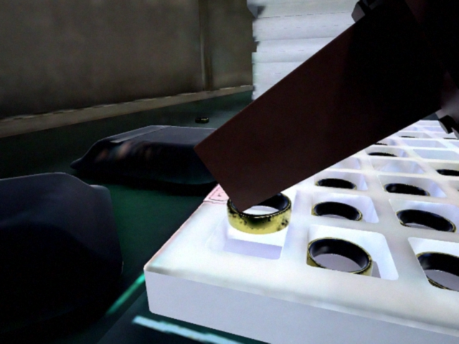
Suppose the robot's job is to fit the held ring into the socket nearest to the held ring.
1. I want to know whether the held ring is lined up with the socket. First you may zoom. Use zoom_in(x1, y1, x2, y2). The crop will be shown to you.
zoom_in(170, 120, 360, 310)
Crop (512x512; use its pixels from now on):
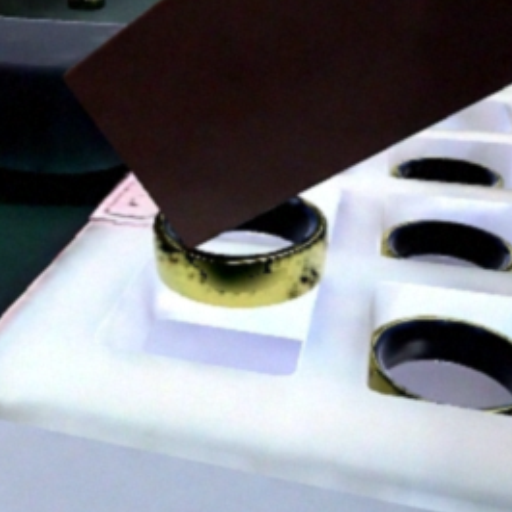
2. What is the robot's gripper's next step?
Move the held ring 4 mm to the left and 3 mm away from the viewer. Then push it straight in.
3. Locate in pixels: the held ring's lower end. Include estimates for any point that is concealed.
(240, 265)
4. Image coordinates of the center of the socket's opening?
(213, 305)
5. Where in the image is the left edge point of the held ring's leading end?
(155, 265)
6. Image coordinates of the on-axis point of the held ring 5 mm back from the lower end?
(239, 232)
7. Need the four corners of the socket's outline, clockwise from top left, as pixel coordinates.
(153, 251), (319, 273), (294, 377), (90, 342)
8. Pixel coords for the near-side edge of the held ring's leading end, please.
(241, 311)
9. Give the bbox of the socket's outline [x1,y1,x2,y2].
[90, 251, 319, 377]
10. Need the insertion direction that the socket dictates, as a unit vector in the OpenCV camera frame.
[0.02, 0.94, 0.33]
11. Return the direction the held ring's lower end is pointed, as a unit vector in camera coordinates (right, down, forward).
[0.05, 0.94, 0.34]
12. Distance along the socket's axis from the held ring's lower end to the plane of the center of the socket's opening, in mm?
8 mm
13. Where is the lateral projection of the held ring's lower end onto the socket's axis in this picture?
(214, 255)
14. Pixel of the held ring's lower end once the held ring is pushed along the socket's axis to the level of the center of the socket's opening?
(239, 316)
